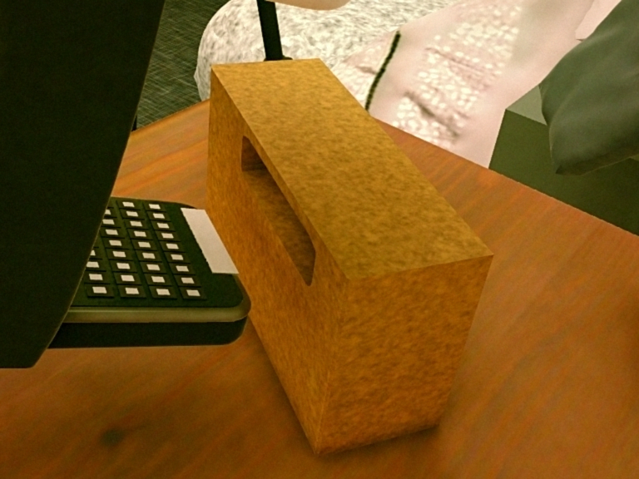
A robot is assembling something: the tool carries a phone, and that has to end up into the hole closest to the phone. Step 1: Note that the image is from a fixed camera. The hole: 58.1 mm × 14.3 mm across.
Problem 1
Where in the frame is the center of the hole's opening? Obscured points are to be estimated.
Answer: [274, 204]
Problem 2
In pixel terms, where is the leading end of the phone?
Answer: [224, 267]
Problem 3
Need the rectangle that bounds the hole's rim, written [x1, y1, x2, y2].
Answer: [241, 136, 315, 286]
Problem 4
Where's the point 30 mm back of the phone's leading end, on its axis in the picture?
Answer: [112, 264]
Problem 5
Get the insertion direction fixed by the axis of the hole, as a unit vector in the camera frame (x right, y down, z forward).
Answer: [0.92, -0.14, 0.37]
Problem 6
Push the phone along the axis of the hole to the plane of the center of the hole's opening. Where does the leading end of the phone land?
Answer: [280, 258]
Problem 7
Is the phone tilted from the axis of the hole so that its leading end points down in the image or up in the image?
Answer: down
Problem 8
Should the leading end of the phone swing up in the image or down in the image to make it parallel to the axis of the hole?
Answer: up
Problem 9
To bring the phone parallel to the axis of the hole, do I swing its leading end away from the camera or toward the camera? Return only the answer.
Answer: toward
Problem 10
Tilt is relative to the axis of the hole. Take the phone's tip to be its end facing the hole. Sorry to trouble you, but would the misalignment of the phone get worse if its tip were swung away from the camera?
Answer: Yes
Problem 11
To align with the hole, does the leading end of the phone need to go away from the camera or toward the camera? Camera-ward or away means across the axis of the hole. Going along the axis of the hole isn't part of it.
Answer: toward
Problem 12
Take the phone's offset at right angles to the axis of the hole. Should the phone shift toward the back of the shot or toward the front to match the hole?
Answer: Toward the front
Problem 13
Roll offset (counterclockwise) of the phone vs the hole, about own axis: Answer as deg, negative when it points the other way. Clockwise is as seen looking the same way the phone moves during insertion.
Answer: 5
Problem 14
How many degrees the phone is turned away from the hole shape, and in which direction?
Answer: 5° counterclockwise
